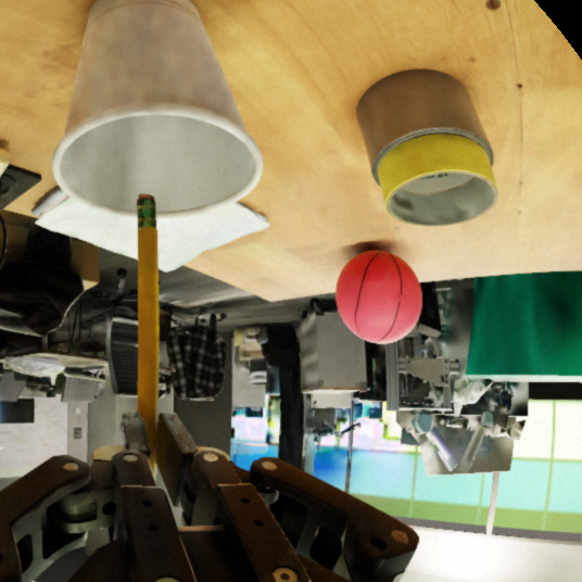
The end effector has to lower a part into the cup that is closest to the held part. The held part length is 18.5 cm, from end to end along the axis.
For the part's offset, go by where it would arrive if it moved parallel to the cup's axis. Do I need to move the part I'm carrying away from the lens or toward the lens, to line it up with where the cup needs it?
I need to move it toward the lens.
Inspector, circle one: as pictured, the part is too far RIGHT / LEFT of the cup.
Left
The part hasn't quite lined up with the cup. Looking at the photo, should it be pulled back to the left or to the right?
It should be pulled back to the right.
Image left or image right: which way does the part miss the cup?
Image left
